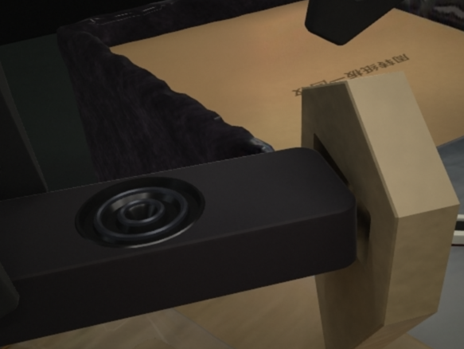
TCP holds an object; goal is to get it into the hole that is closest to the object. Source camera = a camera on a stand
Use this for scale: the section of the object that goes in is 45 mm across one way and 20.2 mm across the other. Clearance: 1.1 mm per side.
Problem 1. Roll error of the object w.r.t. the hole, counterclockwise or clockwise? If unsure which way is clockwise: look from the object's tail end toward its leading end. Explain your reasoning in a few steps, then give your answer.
Across its leading end, its midline runs from [337, 223] to [338, 171]
Matched to the hole, that would run from [336, 221] to [340, 173]
So it's rolled about 8° counterclockwise
Answer: counterclockwise

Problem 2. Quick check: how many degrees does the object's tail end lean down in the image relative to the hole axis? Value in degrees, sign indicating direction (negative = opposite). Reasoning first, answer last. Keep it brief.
Leading end at [338, 198]
50 mm back along its center line: [186, 227]
If it were straight, that would be at [186, 230]
The difference has a component of 3.7 px up in the image
At about 3.27 px/mm, that's 3.7 / 3.27 = 1.1 mm
Its tail end leans asin(1.1 / 50) = 1° that way, so its leading end points down in the image
Answer: -1

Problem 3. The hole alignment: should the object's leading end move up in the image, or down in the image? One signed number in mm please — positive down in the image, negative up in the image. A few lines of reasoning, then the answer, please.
Leading end at [338, 198], hole at [338, 196]
Gap along the axis ≈ 0.4 mm
Pushed straight in, it lands at [339, 198]
Its miss has a component of 1.5 px down in the image
Scale that way ≈ 3.09 px/mm
Offset = 1.5 / 3.09 = 0.5 mm
Answer: -0.5

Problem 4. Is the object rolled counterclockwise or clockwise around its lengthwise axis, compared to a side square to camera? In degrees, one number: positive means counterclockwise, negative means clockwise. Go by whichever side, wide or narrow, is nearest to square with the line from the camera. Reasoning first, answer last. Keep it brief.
Across its leading end, its midline runs from [337, 223] to [338, 171]
Square to the camera, that would run from [344, 228] to [332, 168]
So it's rolled about 33° clockwise
Answer: -33
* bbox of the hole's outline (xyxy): [312, 130, 371, 271]
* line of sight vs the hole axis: 71°
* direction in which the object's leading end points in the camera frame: [0.97, -0.16, 0.20]
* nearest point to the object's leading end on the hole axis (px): [337, 197]
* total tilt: 1°
